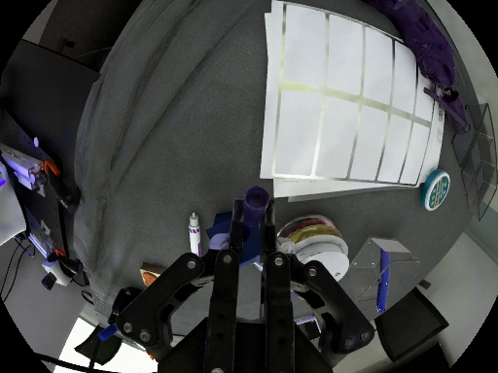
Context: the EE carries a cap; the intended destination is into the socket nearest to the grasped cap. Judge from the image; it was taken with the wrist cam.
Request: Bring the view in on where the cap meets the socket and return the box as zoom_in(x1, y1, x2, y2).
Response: zoom_in(210, 150, 310, 250)
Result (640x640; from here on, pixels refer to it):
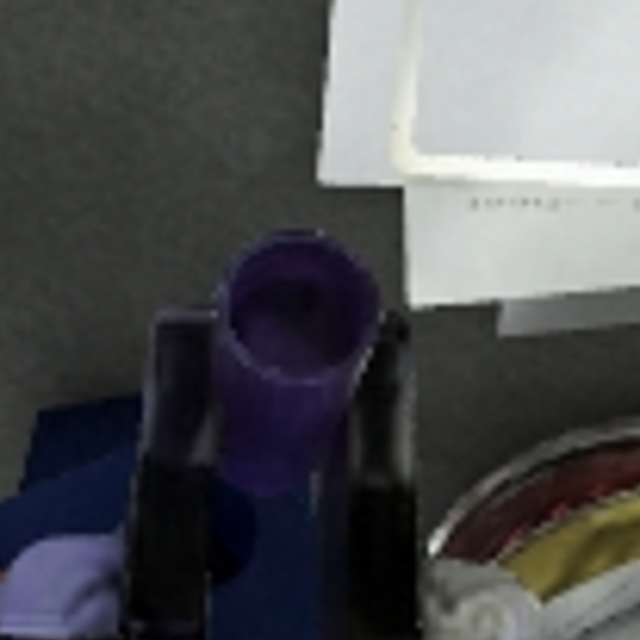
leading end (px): (266, 437)
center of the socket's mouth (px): (197, 529)
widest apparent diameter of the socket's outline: 122 px
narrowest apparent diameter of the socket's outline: 114 px
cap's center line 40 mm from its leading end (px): (294, 325)
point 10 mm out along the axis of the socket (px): (202, 507)
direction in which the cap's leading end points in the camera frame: [-0.05, 0.40, 0.91]
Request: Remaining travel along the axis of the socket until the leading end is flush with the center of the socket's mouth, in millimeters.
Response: Hard to tell at this size: about 24 to 42 mm. A closer look would help.
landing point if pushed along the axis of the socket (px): (243, 510)
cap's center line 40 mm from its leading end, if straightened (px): (318, 270)
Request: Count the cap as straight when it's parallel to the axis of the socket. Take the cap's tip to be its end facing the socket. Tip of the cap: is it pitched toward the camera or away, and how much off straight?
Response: Away, 8°
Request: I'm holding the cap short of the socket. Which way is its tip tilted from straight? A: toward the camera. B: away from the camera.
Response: B
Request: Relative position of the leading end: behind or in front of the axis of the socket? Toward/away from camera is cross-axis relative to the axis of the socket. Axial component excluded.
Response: behind
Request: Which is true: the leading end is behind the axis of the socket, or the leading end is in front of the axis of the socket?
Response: behind
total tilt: 8°
